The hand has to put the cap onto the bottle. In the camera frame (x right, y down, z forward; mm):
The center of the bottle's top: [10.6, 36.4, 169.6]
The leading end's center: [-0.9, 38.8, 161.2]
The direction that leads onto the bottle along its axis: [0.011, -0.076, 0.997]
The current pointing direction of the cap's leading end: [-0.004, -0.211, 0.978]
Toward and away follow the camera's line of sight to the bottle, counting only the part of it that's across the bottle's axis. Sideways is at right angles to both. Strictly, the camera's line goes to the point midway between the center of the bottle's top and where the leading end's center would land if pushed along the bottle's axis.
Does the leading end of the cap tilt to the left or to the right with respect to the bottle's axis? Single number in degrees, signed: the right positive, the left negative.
0
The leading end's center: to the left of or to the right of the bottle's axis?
Left
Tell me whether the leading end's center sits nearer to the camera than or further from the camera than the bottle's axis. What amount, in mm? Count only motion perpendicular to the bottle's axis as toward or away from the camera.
Further, 1.0 mm
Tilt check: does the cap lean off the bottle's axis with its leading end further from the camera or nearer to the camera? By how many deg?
Nearer, 8°
